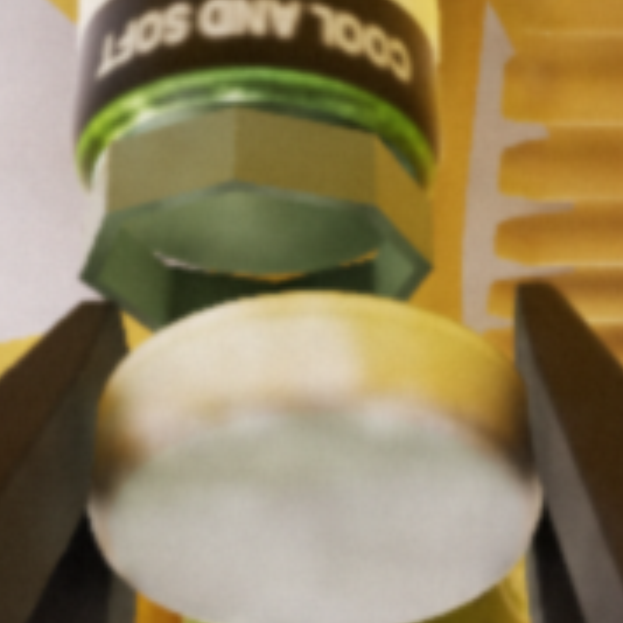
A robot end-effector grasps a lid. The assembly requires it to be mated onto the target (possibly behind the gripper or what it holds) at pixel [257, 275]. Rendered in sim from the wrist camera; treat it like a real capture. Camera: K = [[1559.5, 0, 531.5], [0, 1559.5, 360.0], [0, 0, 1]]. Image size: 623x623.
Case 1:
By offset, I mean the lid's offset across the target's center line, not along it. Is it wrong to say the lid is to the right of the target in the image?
No
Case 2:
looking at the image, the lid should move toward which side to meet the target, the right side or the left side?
the left side
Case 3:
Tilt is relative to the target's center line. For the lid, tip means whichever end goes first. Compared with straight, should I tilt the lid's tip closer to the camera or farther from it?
Closer to the camera.
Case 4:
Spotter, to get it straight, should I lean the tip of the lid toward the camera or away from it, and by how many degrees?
Toward the camera, 14°
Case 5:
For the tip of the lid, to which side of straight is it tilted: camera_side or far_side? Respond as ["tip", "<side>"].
["tip", "far_side"]
